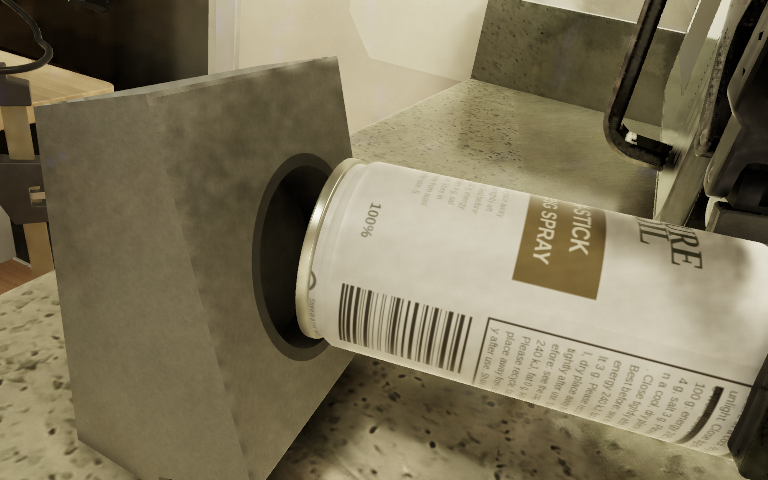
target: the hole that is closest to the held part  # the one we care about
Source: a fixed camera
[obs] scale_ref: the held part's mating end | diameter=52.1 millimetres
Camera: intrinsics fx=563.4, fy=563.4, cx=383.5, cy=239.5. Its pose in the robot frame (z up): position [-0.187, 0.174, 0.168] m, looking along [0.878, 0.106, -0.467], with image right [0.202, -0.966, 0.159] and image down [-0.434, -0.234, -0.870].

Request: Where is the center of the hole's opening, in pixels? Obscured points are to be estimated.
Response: [311, 256]

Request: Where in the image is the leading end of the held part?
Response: [333, 247]

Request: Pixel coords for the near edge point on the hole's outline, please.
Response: [259, 256]

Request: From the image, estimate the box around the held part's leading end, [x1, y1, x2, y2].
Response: [294, 157, 363, 336]

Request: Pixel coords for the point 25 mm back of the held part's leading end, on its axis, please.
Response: [418, 268]

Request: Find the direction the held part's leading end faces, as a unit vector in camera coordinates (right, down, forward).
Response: [-0.95, -0.23, 0.20]

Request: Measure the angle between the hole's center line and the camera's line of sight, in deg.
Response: 61

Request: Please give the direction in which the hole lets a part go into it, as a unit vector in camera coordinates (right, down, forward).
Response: [-0.93, 0.00, 0.37]

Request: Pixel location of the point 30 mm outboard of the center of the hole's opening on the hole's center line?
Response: [409, 258]

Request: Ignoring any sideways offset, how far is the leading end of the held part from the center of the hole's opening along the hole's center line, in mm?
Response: 8.3 mm

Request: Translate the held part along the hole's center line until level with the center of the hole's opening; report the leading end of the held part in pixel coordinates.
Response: [307, 247]

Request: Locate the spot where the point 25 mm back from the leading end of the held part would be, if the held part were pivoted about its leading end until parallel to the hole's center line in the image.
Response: [417, 248]

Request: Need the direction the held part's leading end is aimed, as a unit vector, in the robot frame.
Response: [0.09, 1.00, -0.05]

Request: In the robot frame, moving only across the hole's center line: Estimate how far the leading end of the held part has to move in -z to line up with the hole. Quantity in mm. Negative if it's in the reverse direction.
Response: 3.5

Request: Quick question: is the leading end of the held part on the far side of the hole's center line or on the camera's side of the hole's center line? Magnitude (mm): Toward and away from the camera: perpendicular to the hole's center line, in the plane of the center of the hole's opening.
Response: 2.9 mm to the camera's side

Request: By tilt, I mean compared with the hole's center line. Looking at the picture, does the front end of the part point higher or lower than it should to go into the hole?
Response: higher

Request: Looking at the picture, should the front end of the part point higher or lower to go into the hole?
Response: lower

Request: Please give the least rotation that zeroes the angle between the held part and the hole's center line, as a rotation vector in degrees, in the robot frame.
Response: [-16, 1, -3]

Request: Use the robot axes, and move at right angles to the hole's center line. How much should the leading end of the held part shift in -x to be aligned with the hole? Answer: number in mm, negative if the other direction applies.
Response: -1.3

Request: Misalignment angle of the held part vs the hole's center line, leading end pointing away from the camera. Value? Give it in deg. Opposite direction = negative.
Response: -10
